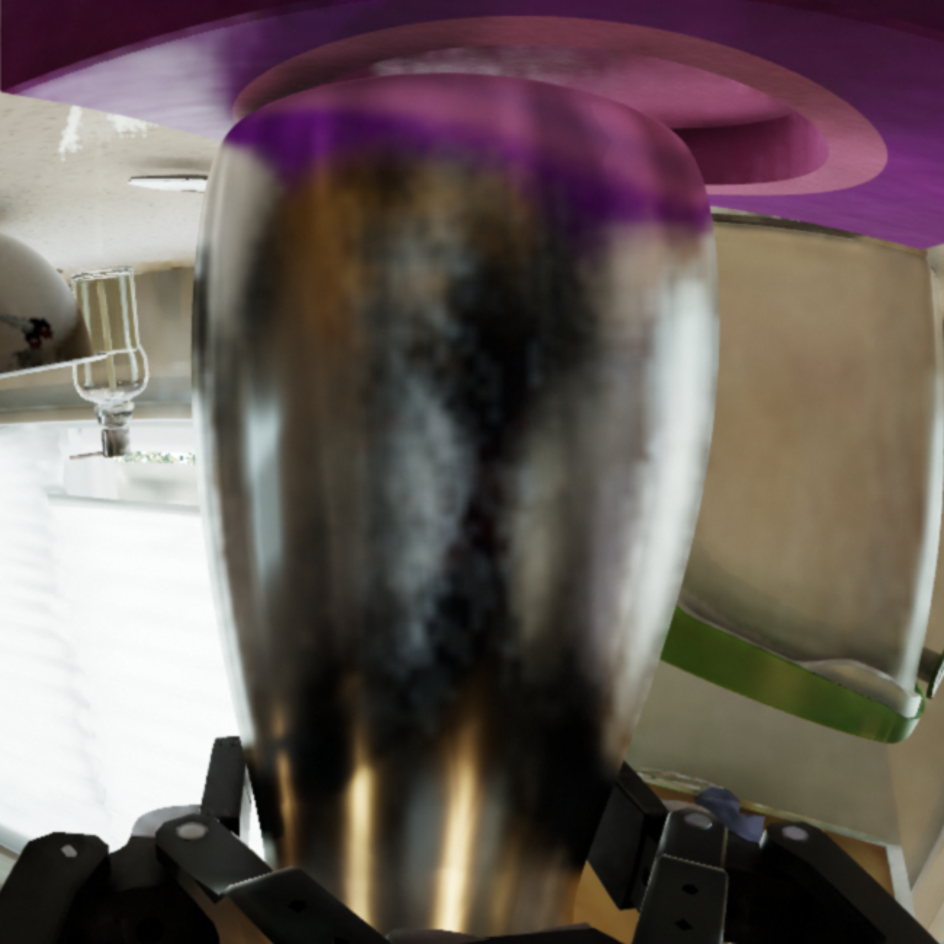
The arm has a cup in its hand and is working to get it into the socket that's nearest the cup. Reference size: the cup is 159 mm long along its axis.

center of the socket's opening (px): (563, 132)
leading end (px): (459, 146)
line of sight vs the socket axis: 76°
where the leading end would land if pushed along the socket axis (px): (459, 126)
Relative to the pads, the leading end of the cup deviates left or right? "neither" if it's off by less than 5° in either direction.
neither
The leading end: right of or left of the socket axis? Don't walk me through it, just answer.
left
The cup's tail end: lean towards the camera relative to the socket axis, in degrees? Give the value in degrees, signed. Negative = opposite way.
+3
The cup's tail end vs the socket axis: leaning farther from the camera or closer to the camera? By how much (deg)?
3° closer
